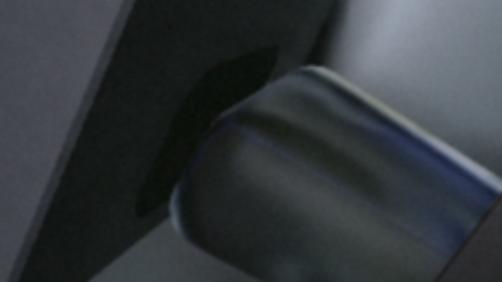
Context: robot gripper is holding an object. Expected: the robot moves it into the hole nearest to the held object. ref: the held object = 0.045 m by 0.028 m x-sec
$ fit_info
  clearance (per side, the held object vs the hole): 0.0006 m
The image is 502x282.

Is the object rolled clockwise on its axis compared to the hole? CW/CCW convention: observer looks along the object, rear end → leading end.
No
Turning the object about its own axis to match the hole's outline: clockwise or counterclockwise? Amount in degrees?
Clockwise, 7 degrees
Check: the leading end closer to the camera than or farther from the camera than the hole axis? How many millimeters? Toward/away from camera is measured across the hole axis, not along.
0 mm
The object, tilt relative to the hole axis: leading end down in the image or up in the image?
Up
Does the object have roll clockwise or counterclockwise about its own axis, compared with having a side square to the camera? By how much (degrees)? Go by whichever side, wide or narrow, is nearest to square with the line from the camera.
Counterclockwise, 30 degrees
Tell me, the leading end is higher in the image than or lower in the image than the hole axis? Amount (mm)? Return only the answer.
0 mm
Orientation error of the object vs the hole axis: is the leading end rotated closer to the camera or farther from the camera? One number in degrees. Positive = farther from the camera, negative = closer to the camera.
0
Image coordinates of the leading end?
[235, 126]
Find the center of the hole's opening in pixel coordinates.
[218, 120]
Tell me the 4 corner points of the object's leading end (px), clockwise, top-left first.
[207, 113], [297, 60], [254, 135], [154, 212]
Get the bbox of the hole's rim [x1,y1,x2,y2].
[136, 44, 279, 215]
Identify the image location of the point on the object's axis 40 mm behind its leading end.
[414, 234]
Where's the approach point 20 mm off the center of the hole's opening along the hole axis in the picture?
[317, 168]
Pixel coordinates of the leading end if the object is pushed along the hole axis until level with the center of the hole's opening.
[219, 118]
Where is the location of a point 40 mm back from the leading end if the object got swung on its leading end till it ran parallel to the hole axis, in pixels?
[424, 218]
